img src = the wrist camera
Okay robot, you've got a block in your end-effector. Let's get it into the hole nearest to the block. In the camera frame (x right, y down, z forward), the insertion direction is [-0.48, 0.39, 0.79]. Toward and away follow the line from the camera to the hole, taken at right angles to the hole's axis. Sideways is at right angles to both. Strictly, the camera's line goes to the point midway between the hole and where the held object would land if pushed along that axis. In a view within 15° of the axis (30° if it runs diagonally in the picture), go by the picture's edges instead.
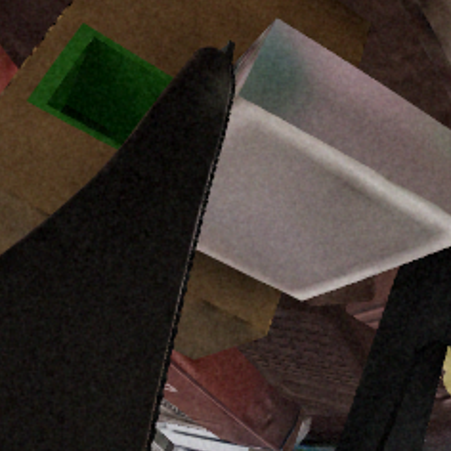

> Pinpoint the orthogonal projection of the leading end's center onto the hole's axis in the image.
(159, 122)
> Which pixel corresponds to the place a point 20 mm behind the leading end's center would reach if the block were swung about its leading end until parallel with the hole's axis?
(283, 188)
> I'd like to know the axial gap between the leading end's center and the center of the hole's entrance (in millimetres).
0.0
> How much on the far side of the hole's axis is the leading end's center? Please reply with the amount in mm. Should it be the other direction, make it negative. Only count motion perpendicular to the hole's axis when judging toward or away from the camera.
-5.8
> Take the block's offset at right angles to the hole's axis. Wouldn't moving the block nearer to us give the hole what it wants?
No
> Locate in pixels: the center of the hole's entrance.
(159, 122)
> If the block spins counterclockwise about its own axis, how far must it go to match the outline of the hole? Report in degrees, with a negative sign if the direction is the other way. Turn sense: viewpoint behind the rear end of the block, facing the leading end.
0.5
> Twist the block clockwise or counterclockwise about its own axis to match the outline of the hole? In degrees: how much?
0.5° counterclockwise
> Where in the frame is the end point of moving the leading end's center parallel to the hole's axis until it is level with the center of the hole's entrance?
(229, 229)
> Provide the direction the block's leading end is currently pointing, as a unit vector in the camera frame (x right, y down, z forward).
[-0.49, 0.36, 0.79]
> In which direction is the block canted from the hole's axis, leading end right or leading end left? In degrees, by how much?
1.7° left
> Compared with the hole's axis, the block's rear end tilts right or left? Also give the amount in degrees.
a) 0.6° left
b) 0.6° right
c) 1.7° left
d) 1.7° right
d
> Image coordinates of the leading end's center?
(229, 228)
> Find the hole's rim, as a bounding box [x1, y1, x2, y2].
[50, 41, 262, 197]
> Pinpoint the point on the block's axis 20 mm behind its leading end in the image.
(285, 192)
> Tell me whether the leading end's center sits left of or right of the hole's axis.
Right
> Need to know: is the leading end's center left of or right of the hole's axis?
Right
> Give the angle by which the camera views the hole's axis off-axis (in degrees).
32.7
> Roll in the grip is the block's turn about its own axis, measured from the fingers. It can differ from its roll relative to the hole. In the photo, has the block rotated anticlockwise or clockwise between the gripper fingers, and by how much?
It has rotated 4.5° clockwise between the fingers.
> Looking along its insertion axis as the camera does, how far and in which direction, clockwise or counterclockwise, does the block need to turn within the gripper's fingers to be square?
It needs to turn 4.5° counterclockwise in the fingers.
